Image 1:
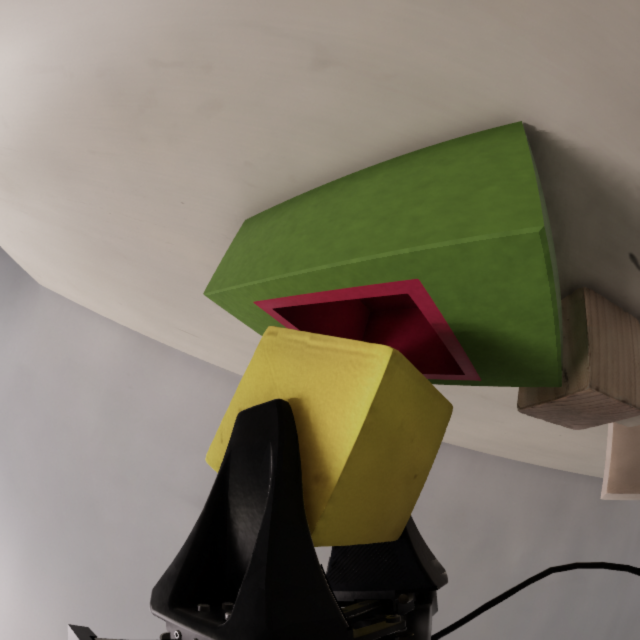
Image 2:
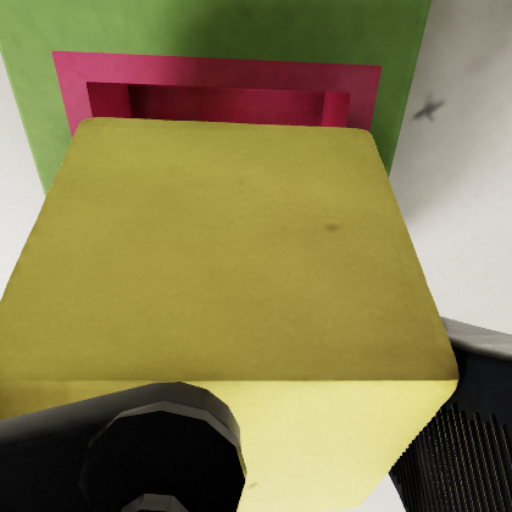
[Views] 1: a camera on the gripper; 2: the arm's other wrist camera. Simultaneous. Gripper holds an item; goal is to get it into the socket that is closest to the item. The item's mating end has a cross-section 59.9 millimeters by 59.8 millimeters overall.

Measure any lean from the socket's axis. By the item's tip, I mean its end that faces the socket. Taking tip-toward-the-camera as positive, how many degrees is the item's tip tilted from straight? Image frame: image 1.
7 degrees
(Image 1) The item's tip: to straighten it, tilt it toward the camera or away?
Away, by 7°.
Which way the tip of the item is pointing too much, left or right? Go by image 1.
It points too much to the right.
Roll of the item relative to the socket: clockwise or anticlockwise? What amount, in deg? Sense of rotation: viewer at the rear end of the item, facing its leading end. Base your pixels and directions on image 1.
1 degree clockwise
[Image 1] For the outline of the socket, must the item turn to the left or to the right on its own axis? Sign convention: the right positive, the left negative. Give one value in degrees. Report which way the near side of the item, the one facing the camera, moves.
-1
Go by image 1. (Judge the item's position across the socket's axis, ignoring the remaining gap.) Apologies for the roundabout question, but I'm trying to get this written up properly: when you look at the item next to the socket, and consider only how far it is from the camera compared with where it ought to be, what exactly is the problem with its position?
It's too far from the camera
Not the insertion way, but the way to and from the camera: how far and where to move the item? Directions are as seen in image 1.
2.8 mm closer to the camera
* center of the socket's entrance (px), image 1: [372, 343]
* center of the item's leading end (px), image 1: [364, 368]
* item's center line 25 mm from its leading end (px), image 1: [339, 426]
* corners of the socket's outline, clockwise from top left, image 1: [271, 308], [407, 292], [465, 375], [352, 370]
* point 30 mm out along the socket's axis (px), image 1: [351, 414]
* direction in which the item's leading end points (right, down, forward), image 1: [0.40, -0.87, 0.28]
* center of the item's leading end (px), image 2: [228, 231]
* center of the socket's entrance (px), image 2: [222, 205]
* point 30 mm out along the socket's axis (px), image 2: [215, 273]
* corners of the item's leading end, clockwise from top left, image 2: [79, 115], [370, 127], [323, 305], [128, 303]
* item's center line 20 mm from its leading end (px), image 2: [227, 289]
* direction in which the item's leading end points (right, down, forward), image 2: [-0.05, -0.76, 0.65]
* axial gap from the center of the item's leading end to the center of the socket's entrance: 10.0 mm
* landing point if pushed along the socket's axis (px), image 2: [229, 211]
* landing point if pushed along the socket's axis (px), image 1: [371, 345]
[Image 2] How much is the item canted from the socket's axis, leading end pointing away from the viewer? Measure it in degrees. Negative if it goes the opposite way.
-8
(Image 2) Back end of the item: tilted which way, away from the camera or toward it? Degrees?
Away from the camera, 8°
